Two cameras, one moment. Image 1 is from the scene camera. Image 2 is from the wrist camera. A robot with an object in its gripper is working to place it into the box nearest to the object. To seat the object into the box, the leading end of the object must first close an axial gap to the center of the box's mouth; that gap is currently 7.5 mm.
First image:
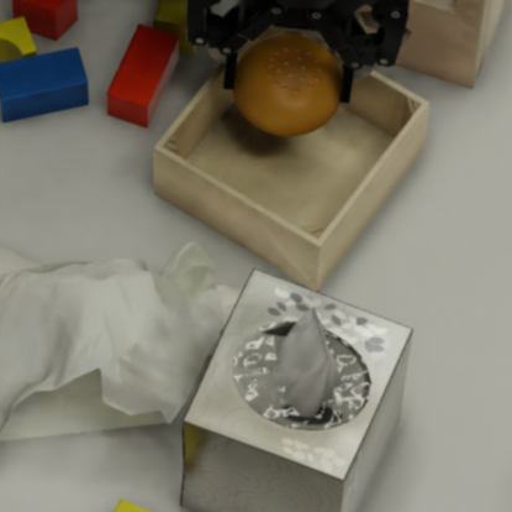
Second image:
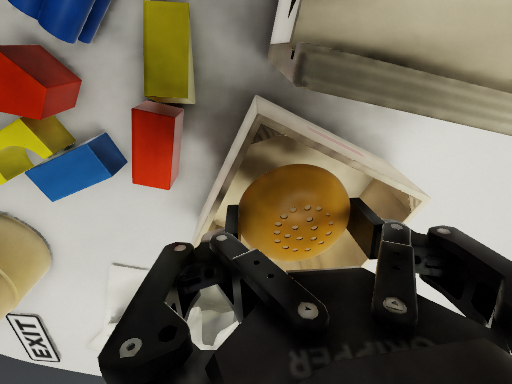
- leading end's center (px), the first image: [287, 87]
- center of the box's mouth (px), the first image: [293, 125]
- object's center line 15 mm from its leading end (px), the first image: [288, 76]
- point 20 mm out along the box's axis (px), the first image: [293, 109]
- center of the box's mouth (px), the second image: [299, 234]
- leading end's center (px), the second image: [292, 213]
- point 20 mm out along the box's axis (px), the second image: [303, 253]
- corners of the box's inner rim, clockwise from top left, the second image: [262, 123], [421, 201], [323, 307], [192, 263]
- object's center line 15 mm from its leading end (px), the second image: [297, 228]
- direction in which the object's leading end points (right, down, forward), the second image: [-0.06, -0.53, 0.84]
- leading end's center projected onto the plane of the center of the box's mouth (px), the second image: [291, 207]
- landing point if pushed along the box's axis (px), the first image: [286, 93]
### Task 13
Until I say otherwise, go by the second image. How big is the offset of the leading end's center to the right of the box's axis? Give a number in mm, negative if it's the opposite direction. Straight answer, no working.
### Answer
-0.9
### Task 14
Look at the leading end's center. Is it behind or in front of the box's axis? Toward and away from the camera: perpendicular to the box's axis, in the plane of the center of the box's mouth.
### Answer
in front
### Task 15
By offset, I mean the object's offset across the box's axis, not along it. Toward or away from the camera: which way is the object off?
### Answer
Toward the camera
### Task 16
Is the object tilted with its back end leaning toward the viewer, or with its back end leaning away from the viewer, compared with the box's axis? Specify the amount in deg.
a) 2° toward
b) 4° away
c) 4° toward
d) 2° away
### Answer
b
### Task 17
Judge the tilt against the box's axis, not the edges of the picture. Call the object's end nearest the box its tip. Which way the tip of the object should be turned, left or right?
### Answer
It should be turned to the right.
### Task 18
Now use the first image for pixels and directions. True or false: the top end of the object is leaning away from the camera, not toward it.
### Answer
False
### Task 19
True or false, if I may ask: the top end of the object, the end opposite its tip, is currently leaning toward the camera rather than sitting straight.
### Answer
True
